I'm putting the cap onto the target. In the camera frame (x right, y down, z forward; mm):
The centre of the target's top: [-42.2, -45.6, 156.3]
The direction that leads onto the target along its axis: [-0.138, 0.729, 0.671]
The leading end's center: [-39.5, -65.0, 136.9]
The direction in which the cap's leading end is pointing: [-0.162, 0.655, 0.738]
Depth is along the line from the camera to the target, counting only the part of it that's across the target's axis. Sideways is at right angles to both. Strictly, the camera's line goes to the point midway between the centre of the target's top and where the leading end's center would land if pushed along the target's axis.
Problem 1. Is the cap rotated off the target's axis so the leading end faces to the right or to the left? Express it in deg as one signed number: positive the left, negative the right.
0.2
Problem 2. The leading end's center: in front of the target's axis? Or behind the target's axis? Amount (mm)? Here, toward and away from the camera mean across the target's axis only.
In front, 0.9 mm
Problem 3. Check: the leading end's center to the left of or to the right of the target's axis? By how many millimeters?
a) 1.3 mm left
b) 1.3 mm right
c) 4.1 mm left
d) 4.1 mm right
a
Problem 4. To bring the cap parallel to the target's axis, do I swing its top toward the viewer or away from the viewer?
Away
